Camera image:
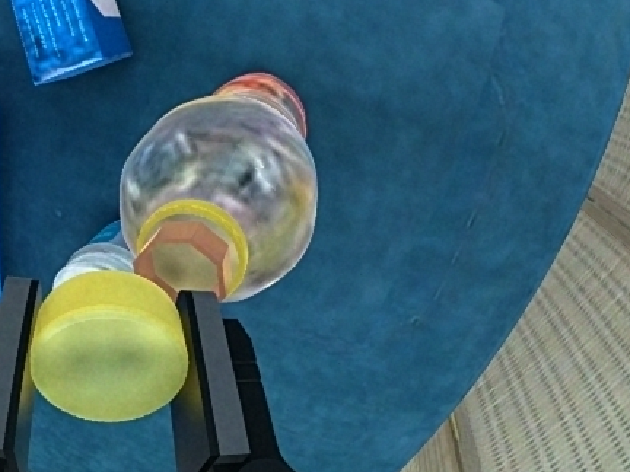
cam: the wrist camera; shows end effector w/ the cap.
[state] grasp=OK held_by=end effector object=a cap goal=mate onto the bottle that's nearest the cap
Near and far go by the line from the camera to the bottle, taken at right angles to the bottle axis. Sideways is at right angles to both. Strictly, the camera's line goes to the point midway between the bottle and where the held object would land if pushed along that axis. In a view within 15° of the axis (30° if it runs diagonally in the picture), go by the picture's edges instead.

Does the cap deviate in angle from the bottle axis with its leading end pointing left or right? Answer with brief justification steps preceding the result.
Leading end at (108, 327)
10 mm back along its center line: (108, 361)
If it were straight, that would be at (88, 358)
The difference has a component of 18.6 px right
At about 5.34 px/mm, that's 18.6 / 5.34 = 3.5 mm
Its back end leans asin(3.5 / 10) = 20° that way, so its leading end points left
Answer: Left

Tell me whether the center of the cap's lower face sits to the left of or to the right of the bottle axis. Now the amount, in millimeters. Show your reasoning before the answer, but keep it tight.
Leading end at (108, 327), bottle at (178, 280)
Gap along the axis ≈ 23.4 mm
Pushed straight on, it lands at (145, 272)
Its miss has a component of 32.9 px left
Scale that way ≈ 4.1 px/mm
Offset = 32.9 / 4.1 = 8.0 mm
Answer: 8.0 mm left

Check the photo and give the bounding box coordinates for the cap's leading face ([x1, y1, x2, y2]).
[37, 266, 179, 378]

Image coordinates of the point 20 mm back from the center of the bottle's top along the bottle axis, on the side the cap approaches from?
(153, 328)

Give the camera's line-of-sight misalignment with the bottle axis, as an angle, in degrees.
35
